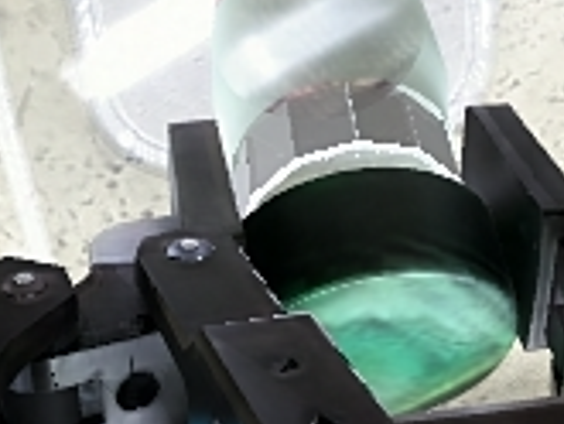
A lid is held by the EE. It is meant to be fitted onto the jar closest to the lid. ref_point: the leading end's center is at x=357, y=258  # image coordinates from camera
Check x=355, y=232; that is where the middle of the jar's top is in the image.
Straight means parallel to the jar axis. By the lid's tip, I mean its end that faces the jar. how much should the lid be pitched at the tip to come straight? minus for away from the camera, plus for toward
-9°
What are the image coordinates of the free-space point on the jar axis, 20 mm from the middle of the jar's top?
x=373, y=330
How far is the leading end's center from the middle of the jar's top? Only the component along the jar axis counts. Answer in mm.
8.5 mm
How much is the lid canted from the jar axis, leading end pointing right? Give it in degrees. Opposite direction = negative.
-1
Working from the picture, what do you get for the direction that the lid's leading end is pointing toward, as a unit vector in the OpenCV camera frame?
[-0.04, -0.67, 0.74]
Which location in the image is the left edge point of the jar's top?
x=240, y=253
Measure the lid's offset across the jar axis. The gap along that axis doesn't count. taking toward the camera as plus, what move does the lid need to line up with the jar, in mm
-3.0 mm
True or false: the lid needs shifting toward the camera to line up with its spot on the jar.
False
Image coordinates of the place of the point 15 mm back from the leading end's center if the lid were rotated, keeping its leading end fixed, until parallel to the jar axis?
x=370, y=335
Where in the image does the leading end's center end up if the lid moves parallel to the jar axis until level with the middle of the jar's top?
x=350, y=219
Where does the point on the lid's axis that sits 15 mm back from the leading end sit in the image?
x=374, y=345
